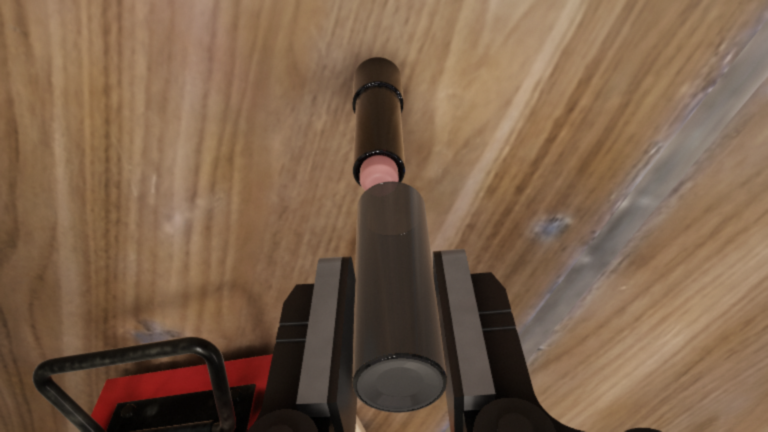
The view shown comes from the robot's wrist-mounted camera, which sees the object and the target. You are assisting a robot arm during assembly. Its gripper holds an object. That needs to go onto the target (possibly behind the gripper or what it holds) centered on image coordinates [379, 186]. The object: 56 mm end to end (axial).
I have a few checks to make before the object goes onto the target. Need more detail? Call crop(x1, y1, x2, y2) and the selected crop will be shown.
crop(300, 120, 480, 300)
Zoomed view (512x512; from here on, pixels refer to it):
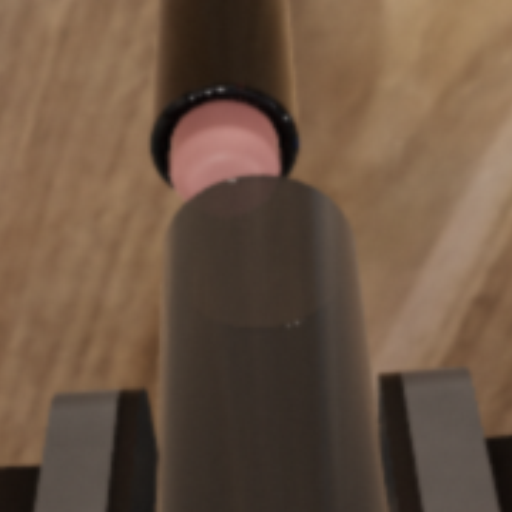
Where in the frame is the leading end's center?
(258, 255)
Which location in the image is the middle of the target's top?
(225, 188)
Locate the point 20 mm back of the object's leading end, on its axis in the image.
(265, 394)
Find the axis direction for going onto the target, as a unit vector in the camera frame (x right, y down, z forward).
[-0.02, -0.65, 0.76]
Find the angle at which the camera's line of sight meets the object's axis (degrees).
37
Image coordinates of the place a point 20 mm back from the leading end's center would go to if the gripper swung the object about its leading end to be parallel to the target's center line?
(264, 404)
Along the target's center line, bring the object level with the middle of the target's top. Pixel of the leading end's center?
(255, 170)
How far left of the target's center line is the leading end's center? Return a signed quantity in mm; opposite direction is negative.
-3
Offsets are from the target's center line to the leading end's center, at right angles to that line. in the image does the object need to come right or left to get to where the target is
left
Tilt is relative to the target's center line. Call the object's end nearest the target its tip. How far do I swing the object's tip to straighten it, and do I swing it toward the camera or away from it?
4°, toward the camera
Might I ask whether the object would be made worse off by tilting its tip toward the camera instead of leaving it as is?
No
